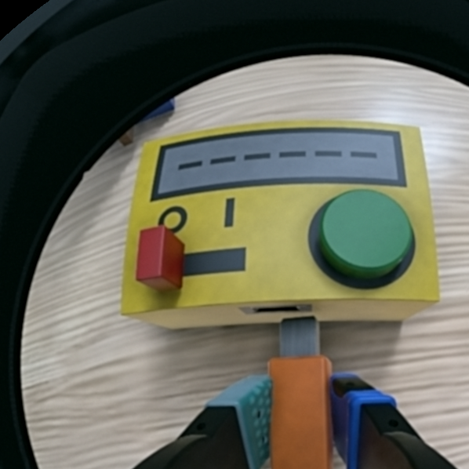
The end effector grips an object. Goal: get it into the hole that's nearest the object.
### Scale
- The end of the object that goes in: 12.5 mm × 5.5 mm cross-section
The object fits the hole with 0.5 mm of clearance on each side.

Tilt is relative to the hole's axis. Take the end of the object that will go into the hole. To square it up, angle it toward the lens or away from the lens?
Toward the lens

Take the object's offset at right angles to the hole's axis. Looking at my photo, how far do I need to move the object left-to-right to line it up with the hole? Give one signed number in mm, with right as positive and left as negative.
-7.8 mm

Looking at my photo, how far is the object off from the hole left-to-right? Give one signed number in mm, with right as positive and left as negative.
+7.8 mm

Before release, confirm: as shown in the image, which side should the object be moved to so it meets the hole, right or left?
Left
